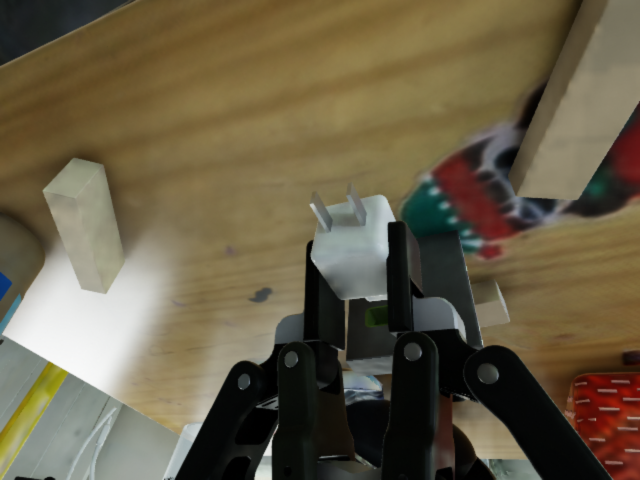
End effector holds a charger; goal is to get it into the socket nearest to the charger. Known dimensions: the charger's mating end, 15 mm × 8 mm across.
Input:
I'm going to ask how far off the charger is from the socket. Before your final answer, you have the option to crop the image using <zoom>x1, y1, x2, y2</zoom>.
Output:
<zoom>300, 220, 450, 370</zoom>
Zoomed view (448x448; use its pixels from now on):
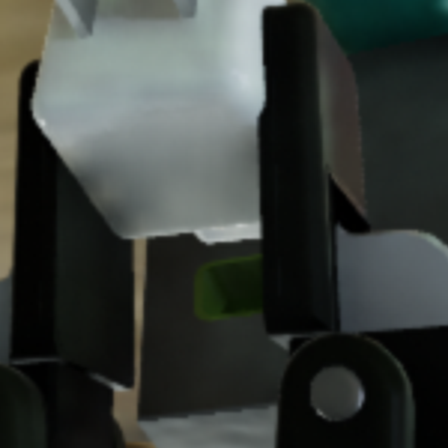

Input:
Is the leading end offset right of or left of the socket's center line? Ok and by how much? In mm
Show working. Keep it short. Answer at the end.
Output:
Leading end at (252, 219), socket at (252, 284)
Gap along the axis ≈ 17.0 mm
Pushed straight in, it lands at (286, 285)
Its miss has a component of 28.9 px right
Scale that way ≈ 6.74 px/mm
Offset = 28.9 / 6.74 = 4.3 mm
=> Right, 4.3 mm

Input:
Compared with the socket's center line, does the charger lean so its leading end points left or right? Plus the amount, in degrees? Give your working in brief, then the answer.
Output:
Leading end at (252, 219)
30 mm back along its center line: (178, 81)
If it were straight, that would be at (181, 78)
The difference has a component of 4.2 px left
At about 8.26 px/mm, that's 4.2 / 8.26 = 0.5 mm
Its back end leans asin(0.5 / 30) = 1° that way, so its leading end points right
=> Right, 1 degree

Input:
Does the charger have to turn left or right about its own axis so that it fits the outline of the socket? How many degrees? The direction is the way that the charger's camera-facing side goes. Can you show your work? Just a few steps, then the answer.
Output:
Across its leading end, its midline runs from (201, 225) to (305, 213)
Matched to the socket, that would run from (201, 228) to (305, 210)
So it's rolled about 4° left
=> Right, 4 degrees

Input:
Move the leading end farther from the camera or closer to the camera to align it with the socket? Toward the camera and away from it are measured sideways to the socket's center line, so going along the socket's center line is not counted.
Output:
Farther

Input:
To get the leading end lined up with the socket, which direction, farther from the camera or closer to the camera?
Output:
Farther
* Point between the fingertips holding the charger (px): (185, 60)
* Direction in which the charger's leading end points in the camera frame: [0.41, 0.65, 0.64]
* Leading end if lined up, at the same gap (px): (217, 219)
